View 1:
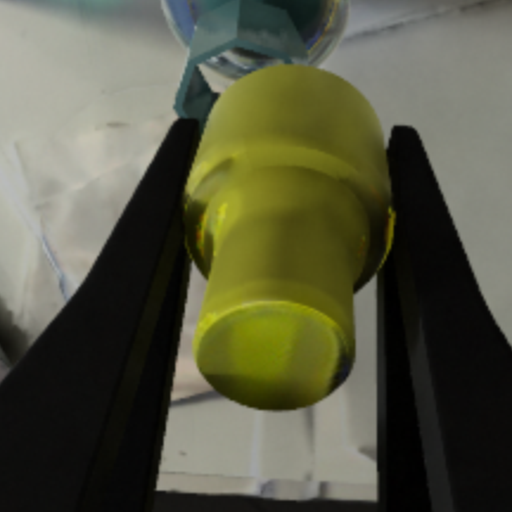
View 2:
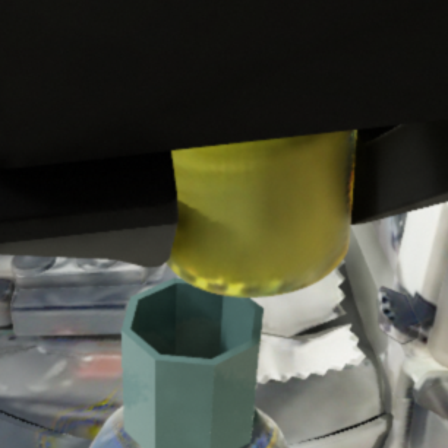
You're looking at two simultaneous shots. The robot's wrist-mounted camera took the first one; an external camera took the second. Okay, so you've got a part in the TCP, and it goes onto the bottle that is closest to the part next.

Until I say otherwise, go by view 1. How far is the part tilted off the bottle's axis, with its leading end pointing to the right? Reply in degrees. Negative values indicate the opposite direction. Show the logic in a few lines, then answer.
Leading end at (294, 147)
30 mm back along its center line: (283, 257)
If it were straight, that would be at (299, 262)
The difference has a component of 16.5 px to the left
At about 8.05 px/mm, that's 16.5 / 8.05 = 2.0 mm
Its tail end leans asin(2.0 / 30) = 4° that way, so its leading end points to the right
Final answer: +4
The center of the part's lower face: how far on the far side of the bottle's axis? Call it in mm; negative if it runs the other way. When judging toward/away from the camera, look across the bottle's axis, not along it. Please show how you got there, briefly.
View 1: leading end at (294, 147), bottle at (242, 102)
View 2: leading end at (252, 245), bottle at (193, 319)
Let g be the gap along the axis, d the offset away from view 1's camera, and s the offset to the right in view 1
s ≈ 8.5 mm
In view 1 it looks 6.4 mm out along the axis: 0.43 g + 0.9 d - 0.06 s = 6.4
In view 2 it looks 11.4 mm out along the axis: 0.79 g - 0.6 d + 0.12 s = 11.4
Solving: g = 13.9 mm, d = 1.0 mm
Final answer: +1.0
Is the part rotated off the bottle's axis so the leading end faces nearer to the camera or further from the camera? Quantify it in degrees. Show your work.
If it were straight, the part would be seen about 28° from end-on
It's seen about 27° from end-on
Its tail end leans 28 - 27 = 1° nearer to the camera, so its leading end points further from the camera
Final answer: Further, 1 degree
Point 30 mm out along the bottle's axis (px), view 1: (235, 195)
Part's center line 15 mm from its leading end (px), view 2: (252, 156)
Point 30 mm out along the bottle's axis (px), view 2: (199, 150)
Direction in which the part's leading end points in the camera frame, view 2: [0.11, 0.74, 0.66]
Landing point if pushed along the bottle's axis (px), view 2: (246, 317)
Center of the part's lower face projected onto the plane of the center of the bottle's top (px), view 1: (292, 108)
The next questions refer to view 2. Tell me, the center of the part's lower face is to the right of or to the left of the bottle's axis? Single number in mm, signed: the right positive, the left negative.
+8.5
